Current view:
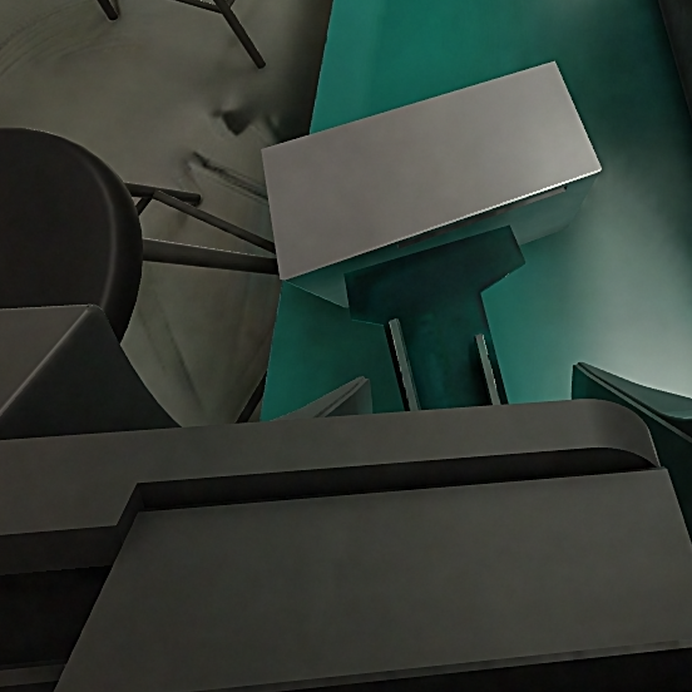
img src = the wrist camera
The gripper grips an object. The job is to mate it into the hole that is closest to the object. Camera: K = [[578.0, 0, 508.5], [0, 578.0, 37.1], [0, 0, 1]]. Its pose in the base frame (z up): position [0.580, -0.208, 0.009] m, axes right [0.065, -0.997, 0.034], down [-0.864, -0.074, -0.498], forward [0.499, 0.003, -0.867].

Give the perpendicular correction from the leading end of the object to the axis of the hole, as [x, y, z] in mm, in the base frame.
[6.9, -16.1, -2.2]

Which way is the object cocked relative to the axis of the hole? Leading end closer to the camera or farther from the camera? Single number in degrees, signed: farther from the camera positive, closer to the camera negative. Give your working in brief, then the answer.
If it were straight, the object would be seen about 79° from end-on
It's seen about 75° from end-on
Its rear end leans 79 - 75 = 4° closer to the camera, so its leading end points farther from the camera
=> 4

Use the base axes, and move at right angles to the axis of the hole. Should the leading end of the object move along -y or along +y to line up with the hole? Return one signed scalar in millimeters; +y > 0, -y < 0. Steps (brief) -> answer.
Move right ≈ 17.5 mm, along [0.39, -0.92, 0.02]
Move farther from the camera ≈ 2.5 mm, along [0.01, -0.02, -1.00]
y: 17.5 × -0.92 + 2.5 × -0.02 = -16.2 mm
=> -16.2

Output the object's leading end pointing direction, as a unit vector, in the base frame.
[0.92, 0.38, -0.07]

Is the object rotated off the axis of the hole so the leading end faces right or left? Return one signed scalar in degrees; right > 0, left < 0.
0

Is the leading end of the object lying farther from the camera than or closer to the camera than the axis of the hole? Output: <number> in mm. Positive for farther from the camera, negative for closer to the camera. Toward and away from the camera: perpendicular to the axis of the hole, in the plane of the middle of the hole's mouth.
-2.5

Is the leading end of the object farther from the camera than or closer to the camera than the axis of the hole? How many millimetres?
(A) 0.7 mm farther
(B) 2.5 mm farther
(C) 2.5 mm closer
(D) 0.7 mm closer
C

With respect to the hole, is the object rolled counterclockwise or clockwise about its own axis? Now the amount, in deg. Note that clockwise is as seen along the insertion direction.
Clockwise, 3 degrees

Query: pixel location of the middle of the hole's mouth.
(484, 216)

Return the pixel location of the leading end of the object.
(428, 247)

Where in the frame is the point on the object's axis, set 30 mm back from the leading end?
(458, 362)

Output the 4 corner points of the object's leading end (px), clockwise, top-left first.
(343, 273), (508, 220), (507, 222), (345, 275)

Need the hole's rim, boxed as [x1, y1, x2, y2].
[396, 185, 567, 248]

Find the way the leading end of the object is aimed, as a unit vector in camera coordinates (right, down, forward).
[-0.32, -0.79, 0.52]

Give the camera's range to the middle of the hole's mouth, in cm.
17.8 cm

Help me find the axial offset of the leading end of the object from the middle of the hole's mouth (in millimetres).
3.4 mm

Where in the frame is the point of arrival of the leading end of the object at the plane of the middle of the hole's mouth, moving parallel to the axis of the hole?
(425, 235)
